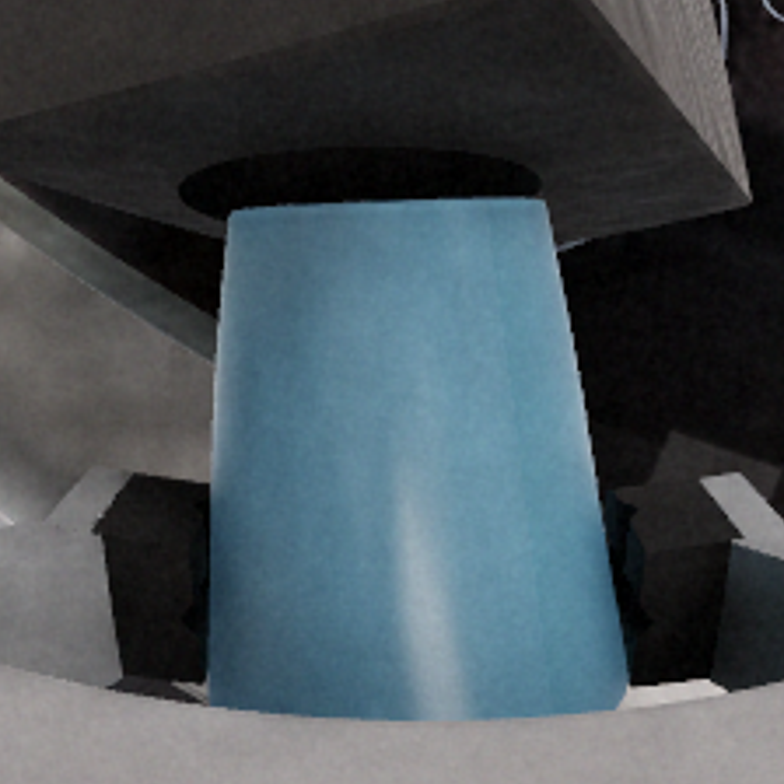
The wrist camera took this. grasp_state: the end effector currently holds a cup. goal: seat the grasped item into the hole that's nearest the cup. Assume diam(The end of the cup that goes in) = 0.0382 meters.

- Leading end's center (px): (387, 211)
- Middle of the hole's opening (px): (360, 200)
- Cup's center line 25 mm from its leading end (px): (401, 452)
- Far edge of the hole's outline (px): (363, 235)
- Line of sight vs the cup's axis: 87°
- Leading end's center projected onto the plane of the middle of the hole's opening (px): (386, 179)
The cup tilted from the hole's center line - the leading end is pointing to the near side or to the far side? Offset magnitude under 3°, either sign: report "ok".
Near side
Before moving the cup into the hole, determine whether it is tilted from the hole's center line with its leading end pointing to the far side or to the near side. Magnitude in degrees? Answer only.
10° to the near side
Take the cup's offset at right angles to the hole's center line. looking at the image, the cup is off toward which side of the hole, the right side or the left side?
the right side
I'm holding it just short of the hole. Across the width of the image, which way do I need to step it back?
To the left.
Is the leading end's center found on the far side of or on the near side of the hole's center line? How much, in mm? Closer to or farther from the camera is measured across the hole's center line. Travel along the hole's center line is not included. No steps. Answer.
8.9 mm to the near side
